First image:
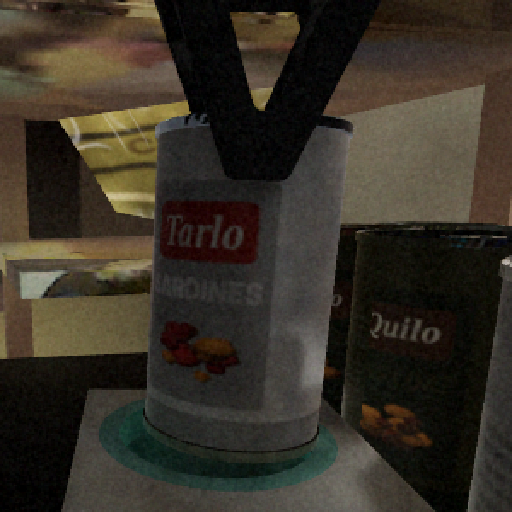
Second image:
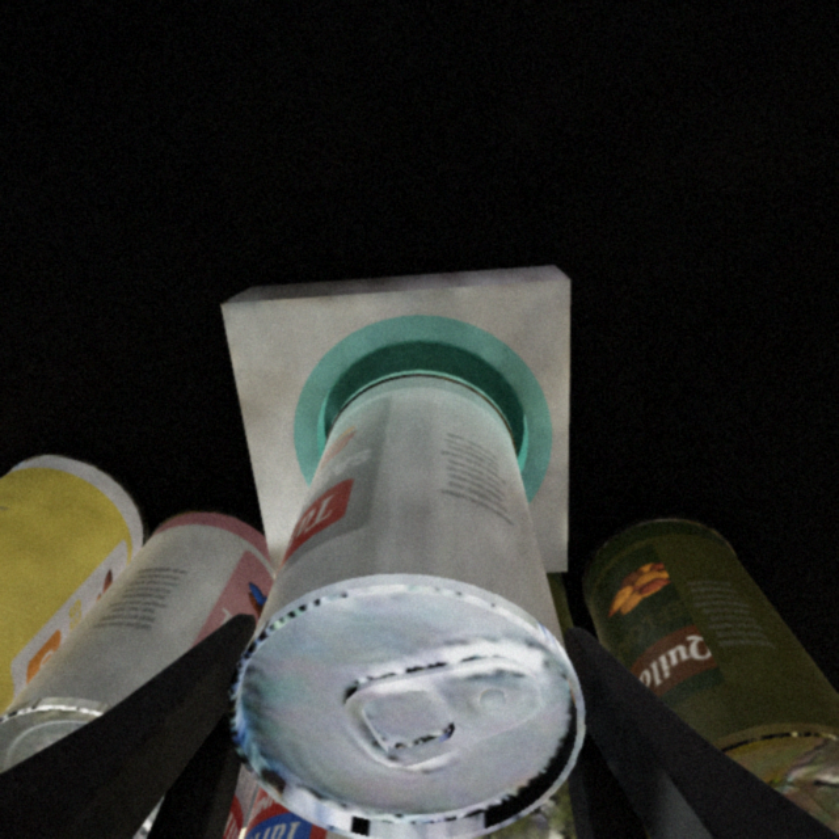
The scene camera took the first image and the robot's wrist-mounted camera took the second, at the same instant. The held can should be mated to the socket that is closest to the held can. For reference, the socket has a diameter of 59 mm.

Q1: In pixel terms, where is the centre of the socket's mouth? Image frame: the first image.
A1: (214, 431)
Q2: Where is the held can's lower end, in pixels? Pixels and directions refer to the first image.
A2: (228, 425)
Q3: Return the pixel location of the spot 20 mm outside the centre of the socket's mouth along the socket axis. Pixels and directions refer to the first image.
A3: (216, 370)
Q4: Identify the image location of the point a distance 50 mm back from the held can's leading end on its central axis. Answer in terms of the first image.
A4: (240, 264)
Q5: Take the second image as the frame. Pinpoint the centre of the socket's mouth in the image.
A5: (421, 443)
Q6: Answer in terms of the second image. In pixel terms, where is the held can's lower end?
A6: (420, 460)
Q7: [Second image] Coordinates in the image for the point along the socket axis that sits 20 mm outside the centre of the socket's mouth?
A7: (417, 475)
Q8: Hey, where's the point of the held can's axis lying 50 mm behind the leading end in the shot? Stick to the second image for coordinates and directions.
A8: (413, 572)
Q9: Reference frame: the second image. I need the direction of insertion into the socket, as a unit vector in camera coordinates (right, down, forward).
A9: [0.05, -0.37, 0.93]
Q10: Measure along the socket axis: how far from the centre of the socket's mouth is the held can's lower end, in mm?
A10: 2.5 mm
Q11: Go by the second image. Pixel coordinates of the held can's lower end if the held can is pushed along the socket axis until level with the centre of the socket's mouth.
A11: (420, 456)
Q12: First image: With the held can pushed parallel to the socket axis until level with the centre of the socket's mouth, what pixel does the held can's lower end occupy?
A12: (228, 432)
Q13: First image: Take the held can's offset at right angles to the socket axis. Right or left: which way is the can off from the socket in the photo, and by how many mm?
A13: Right, 4.3 mm
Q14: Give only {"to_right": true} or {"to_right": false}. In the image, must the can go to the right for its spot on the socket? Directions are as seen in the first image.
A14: {"to_right": false}
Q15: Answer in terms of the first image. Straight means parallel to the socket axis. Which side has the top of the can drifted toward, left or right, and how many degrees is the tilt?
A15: Right, 1.7°
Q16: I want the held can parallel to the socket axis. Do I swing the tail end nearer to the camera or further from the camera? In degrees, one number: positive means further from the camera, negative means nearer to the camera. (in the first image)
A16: -1.6
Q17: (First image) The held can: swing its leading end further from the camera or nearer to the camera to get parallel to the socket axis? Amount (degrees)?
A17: further, 1.6°
